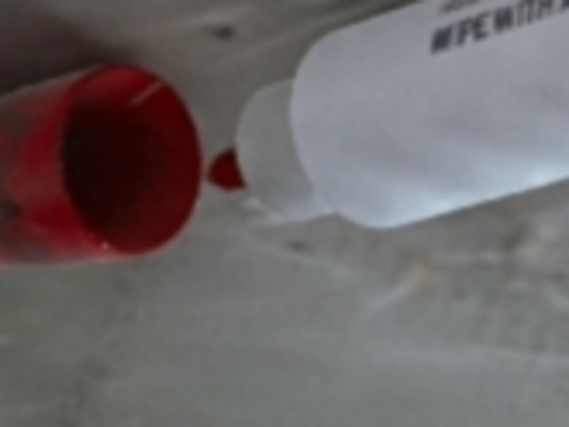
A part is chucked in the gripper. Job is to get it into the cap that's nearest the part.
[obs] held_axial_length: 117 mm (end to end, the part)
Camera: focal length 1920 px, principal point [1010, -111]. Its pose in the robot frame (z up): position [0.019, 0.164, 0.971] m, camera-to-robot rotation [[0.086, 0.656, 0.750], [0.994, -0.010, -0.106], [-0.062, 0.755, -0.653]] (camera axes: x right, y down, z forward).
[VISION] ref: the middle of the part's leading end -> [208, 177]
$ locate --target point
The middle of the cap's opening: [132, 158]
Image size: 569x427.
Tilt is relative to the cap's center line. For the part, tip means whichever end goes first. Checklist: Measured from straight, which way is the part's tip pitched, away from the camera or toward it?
The tip is pitched 4° away from the camera.

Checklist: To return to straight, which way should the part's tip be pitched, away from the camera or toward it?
The tip should be pitched 4° toward the camera.

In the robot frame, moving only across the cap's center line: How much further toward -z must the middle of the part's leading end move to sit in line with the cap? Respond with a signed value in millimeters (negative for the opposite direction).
+2.2

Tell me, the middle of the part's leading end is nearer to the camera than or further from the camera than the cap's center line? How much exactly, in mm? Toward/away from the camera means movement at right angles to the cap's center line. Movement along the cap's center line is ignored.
nearer, 0.5 mm

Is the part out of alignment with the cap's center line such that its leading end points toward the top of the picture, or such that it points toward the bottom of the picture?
down

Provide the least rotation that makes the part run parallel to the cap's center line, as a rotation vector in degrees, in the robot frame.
[1, 0, -6]

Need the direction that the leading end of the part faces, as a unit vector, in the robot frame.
[0.40, -0.92, 0.02]

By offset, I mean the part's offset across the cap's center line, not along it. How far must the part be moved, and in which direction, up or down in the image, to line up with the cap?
2.5 mm up

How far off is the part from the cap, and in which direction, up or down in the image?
2.5 mm down
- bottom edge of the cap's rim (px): [148, 245]
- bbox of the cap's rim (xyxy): [60, 71, 198, 246]
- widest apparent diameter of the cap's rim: 176 px
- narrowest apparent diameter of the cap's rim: 136 px
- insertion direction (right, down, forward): [-0.92, 0.21, 0.33]
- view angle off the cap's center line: 45°
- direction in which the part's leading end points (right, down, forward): [-0.88, 0.28, 0.39]
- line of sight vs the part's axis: 43°
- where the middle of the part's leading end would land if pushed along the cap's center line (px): [133, 192]
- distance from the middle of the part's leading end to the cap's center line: 2.5 mm
